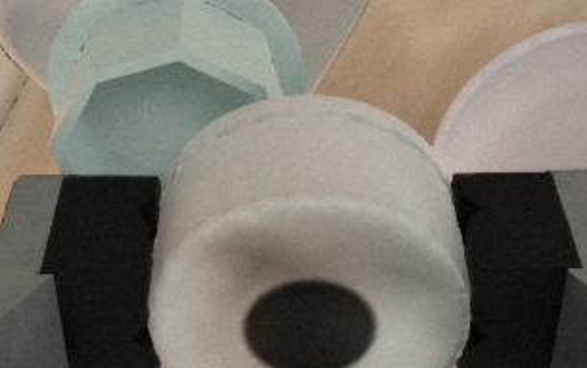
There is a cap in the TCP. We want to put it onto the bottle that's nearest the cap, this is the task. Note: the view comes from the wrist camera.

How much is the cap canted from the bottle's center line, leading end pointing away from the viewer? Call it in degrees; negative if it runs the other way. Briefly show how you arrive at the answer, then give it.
If it were straight, the cap would be seen about 36° from end-on
It's seen about 39° from end-on
Its tail end leans 39 - 36 = 3° away from the viewer, so its leading end points toward the viewer
Answer: -3

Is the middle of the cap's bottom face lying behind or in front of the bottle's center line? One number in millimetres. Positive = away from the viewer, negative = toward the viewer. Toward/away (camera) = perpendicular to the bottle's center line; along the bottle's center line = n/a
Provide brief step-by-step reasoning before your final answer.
Leading end at [305, 214], bottle at [171, 154]
Gap along the axis ≈ 4.4 mm
Pushed straight on, it lands at [303, 191]
Its miss has a component of 37.5 px away from the viewer
Scale that way ≈ 7.58 px/mm
Offset = 37.5 / 7.58 = 4.9 mm
Answer: 4.9

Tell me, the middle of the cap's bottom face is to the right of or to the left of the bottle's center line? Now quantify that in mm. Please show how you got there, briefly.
Leading end at [305, 214], bottle at [171, 154]
Gap along the axis ≈ 4.4 mm
Pushed straight on, it lands at [303, 191]
Its miss has a component of 132.4 px to the right
Scale that way ≈ 9.08 px/mm
Offset = 132.4 / 9.08 = 14.6 mm
Answer: Right, 14.6 mm
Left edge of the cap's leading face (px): [159, 212]
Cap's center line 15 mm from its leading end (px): [309, 312]
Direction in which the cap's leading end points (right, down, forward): [0.00, -0.57, 0.82]
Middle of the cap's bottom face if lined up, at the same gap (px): [169, 177]
